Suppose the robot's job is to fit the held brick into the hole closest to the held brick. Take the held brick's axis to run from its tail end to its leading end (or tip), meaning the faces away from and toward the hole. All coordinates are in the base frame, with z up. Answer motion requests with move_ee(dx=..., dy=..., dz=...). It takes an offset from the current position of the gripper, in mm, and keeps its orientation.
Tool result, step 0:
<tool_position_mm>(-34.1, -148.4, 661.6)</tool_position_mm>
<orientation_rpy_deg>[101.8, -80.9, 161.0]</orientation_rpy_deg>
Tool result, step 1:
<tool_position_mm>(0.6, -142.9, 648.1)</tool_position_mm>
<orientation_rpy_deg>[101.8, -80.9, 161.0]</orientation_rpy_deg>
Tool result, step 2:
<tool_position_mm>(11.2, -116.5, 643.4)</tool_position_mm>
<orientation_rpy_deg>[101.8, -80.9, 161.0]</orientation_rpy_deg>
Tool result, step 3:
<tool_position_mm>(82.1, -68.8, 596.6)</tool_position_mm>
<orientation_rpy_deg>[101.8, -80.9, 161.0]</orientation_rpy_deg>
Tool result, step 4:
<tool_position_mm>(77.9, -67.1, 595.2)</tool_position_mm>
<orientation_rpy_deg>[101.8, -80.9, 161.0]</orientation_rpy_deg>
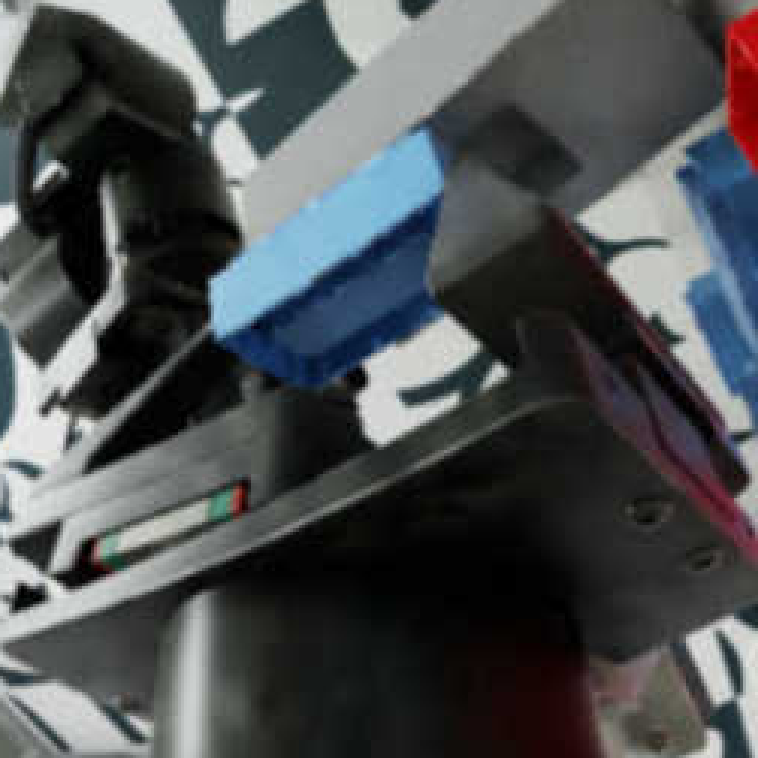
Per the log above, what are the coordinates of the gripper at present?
(77.9, -67.1, 595.2)
